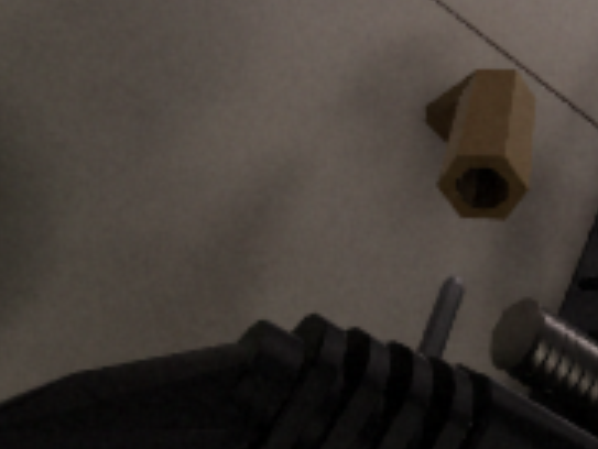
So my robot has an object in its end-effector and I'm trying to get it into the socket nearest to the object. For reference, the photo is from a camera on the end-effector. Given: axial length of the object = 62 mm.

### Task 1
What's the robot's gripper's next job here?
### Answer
Tilt the object's tail end 8° right and 13° to the near side, pivoting on its leading end. Move the object 2 mm right and 4 mm to the near side. Then push it straight in.
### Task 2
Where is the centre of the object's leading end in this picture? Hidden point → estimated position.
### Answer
[456, 279]
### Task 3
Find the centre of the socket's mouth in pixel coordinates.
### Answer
[481, 188]
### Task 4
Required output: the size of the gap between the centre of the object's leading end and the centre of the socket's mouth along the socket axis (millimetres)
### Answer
35 mm
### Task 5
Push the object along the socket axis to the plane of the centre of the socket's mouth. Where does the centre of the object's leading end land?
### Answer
[471, 197]
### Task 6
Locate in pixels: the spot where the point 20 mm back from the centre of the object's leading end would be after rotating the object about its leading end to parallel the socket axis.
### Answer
[444, 340]
